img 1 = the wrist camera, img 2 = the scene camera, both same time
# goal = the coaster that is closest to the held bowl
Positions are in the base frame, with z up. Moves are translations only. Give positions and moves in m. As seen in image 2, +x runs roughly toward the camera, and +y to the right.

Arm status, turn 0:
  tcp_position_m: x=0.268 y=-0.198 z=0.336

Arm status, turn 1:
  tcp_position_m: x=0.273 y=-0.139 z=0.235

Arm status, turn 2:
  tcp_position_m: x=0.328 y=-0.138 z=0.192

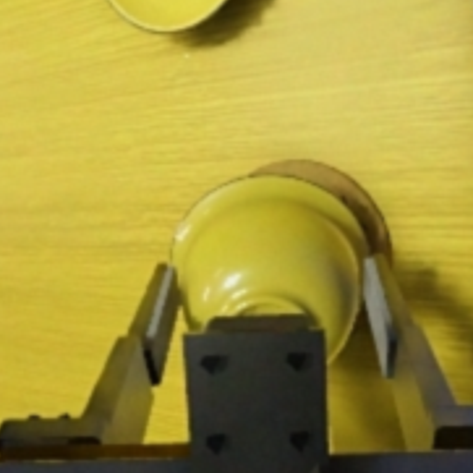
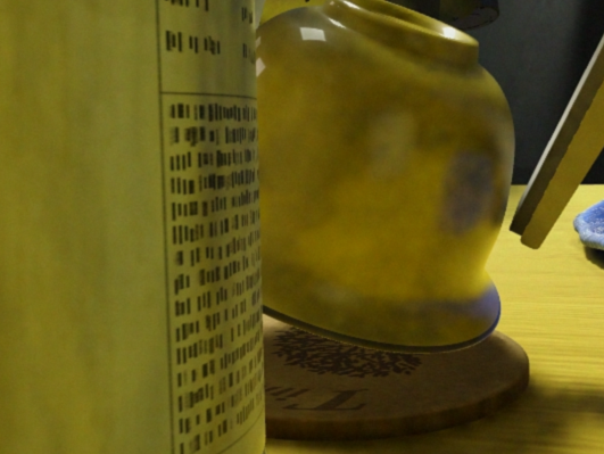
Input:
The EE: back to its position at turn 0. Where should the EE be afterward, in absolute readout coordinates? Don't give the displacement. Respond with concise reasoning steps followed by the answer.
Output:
Now at x=0.328 y=-0.138 z=0.192
Move by x=-0.060 y=-0.060 z=0.144
x: 0.328 - 0.060 = 0.268
y: -0.138 - 0.060 = -0.198
z: 0.192 + 0.144 = 0.336
Final answer: x=0.268 y=-0.198 z=0.336
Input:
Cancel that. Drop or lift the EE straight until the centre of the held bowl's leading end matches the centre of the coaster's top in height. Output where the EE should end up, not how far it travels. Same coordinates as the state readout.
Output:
x=0.328 y=-0.138 z=0.165
